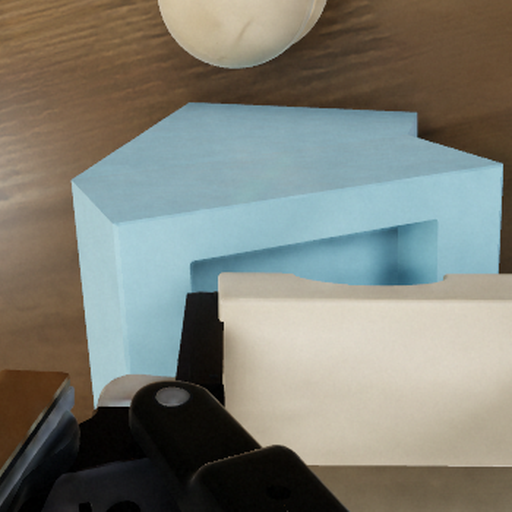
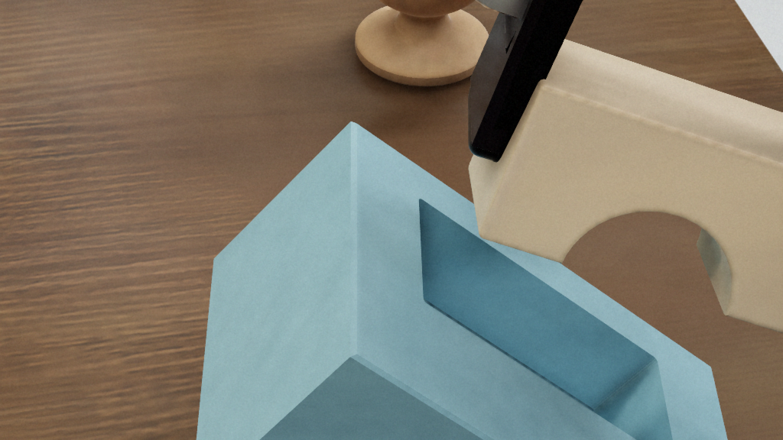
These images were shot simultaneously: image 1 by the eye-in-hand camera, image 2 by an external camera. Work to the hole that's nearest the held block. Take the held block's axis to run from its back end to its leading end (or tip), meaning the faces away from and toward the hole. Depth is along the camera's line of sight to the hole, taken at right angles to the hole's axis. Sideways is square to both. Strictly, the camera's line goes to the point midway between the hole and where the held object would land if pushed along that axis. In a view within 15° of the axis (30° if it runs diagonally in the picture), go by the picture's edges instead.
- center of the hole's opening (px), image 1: [321, 301]
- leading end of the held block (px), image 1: [367, 343]
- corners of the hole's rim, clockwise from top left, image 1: [189, 261], [438, 218], [435, 336], [197, 389]
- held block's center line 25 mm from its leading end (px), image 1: [391, 377]
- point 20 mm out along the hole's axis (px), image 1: [365, 334]
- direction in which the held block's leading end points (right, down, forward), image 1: [-0.01, -0.10, 1.00]
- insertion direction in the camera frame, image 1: [-0.35, -0.25, 0.90]
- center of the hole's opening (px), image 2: [548, 332]
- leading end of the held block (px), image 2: [632, 253]
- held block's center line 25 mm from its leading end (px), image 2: [688, 130]
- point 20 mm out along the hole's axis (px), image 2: [625, 266]
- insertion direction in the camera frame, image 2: [-0.65, 0.62, 0.45]
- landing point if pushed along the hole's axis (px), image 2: [543, 330]
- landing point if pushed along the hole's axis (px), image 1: [315, 305]

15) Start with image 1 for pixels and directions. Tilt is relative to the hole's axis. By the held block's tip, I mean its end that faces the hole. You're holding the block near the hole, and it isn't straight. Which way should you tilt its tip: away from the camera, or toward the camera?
toward

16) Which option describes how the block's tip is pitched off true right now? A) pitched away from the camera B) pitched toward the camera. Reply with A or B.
A

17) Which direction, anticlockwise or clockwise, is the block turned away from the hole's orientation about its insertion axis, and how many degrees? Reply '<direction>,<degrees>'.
clockwise,5

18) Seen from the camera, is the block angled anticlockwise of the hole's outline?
No

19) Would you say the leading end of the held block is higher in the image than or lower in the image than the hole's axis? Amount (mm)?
lower, 1.4 mm

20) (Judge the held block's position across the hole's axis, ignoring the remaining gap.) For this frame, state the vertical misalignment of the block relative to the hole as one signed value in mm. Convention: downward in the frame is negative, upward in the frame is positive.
-1.4 mm

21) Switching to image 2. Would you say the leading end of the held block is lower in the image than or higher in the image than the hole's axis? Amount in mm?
higher, 0.9 mm

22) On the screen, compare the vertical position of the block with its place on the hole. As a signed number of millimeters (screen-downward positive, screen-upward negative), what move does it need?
+0.9 mm

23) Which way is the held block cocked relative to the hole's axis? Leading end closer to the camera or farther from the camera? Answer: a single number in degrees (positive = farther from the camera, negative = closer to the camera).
+1
